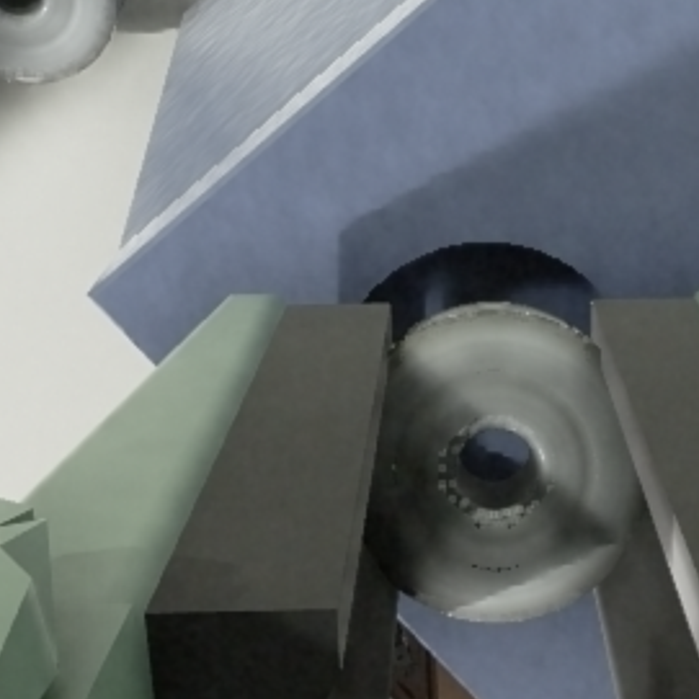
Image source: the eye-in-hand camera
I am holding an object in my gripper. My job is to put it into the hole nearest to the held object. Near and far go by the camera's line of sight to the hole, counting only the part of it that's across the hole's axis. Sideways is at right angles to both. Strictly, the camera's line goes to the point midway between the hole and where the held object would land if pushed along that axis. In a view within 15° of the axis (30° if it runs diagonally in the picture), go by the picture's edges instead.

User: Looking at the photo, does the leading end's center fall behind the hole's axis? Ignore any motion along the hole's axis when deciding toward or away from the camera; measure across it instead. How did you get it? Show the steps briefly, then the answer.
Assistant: Leading end at [493, 444], hole at [483, 394]
Gap along the axis ≈ 7.1 mm
Pushed straight in, it lands at [483, 417]
Its miss has a component of 20.5 px away from the viewer
Scale that way ≈ 11.62 px/mm
Offset = 20.5 / 11.62 = 1.8 mm
=> yes
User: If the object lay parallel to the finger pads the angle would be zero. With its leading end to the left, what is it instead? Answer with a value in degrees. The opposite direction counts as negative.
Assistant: 0
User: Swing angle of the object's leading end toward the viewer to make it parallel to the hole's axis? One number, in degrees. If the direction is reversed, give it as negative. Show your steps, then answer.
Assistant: If it were straight, the object would be seen about 20° from end-on
It's seen about 9° from end-on
Its back end leans 20 - 9 = 11° toward the viewer, so its leading end points away from the viewer
=> 11
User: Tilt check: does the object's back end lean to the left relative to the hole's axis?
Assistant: yes
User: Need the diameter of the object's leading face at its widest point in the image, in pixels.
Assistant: 284
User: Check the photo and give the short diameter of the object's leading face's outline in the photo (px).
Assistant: 279
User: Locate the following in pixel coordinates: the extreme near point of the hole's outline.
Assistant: [428, 252]
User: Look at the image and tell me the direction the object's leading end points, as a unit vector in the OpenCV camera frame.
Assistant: [-0.02, -0.17, 0.98]
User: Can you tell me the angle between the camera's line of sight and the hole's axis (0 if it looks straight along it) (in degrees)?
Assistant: 18
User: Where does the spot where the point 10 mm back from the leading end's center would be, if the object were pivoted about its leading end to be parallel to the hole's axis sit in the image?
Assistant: [510, 489]
